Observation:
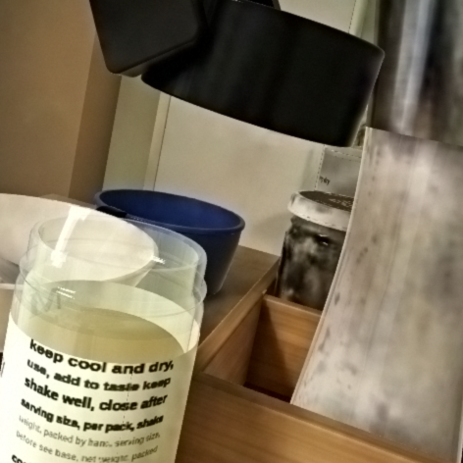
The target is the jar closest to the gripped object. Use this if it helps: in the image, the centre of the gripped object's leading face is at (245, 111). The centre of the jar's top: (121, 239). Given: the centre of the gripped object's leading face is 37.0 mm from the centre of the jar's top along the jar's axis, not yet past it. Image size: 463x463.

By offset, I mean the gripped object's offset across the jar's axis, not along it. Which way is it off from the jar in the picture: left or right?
Right
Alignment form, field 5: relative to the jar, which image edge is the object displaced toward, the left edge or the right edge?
Right edge
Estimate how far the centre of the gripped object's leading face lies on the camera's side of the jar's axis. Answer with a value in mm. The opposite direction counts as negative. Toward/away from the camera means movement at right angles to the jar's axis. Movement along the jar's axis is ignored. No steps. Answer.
9.3
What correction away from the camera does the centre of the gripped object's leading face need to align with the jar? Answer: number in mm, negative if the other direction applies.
9.3
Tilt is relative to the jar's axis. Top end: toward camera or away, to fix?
away
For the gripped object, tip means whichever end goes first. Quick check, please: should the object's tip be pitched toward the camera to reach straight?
Yes
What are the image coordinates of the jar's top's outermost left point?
(33, 222)
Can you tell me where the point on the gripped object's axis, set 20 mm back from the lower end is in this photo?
(274, 24)
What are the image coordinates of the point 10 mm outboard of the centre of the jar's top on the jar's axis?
(128, 200)
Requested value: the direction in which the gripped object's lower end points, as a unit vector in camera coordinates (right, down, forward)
[-0.30, 0.94, 0.18]
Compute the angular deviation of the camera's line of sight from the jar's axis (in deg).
74°
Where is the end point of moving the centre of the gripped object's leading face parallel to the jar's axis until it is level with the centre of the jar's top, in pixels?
(214, 268)
